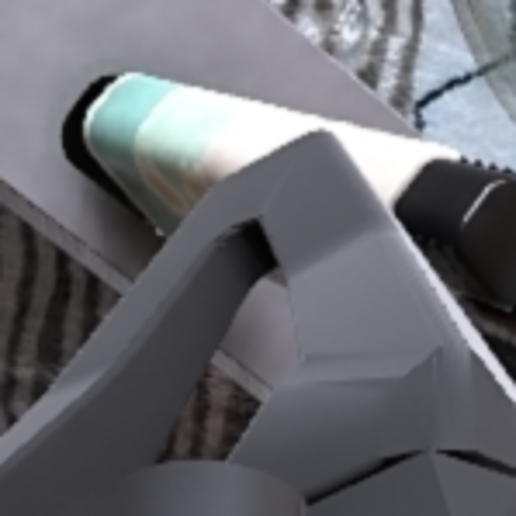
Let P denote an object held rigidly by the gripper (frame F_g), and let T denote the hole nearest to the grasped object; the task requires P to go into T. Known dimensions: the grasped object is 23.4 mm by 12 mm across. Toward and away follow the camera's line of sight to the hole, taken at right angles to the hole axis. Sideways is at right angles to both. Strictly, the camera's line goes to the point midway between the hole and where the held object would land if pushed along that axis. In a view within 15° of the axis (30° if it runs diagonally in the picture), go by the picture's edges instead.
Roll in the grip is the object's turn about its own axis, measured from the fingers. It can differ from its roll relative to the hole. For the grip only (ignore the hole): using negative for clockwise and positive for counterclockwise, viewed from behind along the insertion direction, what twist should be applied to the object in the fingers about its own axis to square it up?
-1.8°

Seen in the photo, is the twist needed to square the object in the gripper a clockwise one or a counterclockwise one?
It's a clockwise twist.

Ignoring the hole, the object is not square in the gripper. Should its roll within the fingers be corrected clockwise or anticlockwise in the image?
Clockwise

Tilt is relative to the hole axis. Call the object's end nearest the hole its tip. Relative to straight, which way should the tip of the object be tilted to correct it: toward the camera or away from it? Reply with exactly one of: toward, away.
away

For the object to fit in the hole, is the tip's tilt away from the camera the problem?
No

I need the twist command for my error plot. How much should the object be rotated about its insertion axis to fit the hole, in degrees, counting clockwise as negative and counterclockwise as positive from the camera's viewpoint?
8.9°

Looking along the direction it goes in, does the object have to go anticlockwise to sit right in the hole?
Yes
